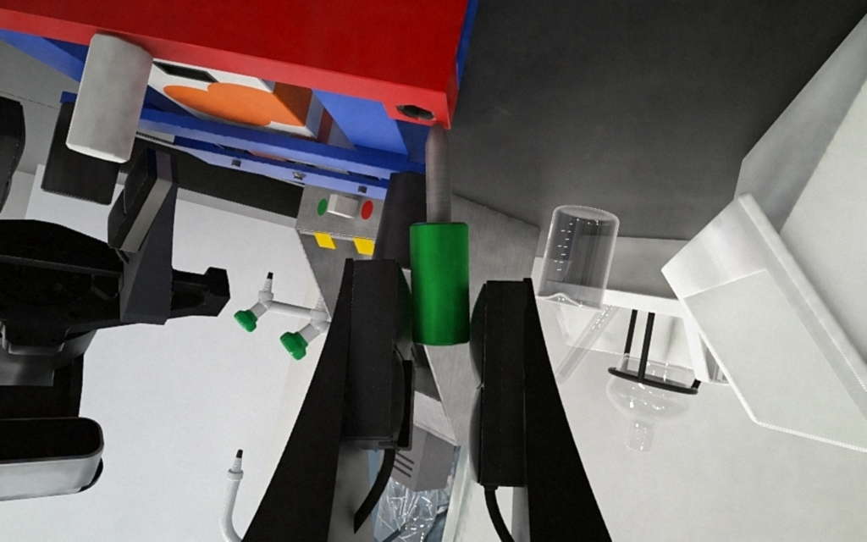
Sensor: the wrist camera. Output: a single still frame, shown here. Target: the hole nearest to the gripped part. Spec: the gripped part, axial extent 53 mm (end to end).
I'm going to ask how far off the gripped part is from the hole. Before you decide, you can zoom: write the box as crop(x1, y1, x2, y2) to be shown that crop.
crop(370, 90, 540, 260)
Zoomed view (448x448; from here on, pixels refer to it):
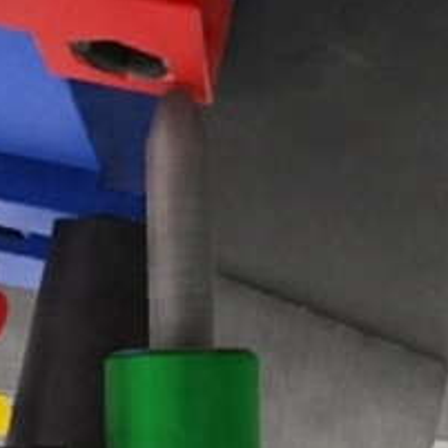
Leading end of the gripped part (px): (177, 91)
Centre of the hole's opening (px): (120, 61)
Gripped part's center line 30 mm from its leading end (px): (183, 416)
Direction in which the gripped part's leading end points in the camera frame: [-0.02, -1.00, -0.03]
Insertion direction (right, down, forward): [0.21, -0.98, 0.03]
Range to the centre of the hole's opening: 13.3 cm
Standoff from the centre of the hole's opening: 1 mm
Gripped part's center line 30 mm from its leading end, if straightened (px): (107, 408)
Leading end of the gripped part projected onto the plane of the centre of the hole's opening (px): (178, 84)

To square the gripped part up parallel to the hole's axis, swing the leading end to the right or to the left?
Right

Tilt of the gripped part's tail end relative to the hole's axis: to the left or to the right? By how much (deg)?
Right, 14 degrees

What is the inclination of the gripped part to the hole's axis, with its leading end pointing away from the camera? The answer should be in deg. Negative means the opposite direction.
-2

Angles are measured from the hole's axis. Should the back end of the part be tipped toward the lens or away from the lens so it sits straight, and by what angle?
Toward the lens, 2°

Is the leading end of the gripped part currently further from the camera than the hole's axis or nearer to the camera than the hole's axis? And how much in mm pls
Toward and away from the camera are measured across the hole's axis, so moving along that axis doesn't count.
Further, 3 mm

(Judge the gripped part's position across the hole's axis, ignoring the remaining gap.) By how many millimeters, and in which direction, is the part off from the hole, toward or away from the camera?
3 mm away from the camera

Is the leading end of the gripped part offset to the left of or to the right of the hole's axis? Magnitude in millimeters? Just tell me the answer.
Right, 6 mm

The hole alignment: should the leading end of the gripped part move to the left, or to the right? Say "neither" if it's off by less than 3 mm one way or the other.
Left
